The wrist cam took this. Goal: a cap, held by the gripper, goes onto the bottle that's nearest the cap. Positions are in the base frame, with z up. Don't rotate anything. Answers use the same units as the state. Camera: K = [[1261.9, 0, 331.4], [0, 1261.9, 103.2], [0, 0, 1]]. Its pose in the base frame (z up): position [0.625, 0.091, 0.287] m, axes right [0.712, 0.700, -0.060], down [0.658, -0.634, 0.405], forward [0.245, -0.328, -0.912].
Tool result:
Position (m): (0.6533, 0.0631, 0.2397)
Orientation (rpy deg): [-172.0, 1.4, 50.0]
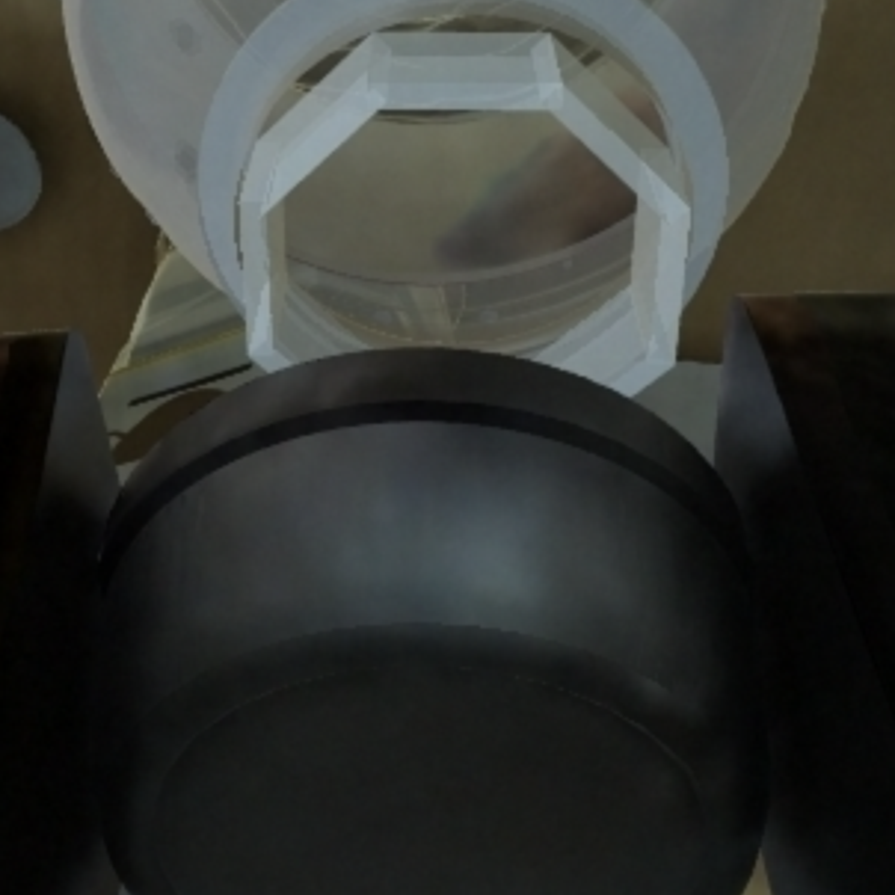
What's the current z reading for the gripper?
0.2397

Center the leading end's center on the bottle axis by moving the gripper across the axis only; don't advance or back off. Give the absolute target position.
(0.6487, 0.0705, 0.2397)

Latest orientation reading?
[-172.0, 1.4, 50.0]
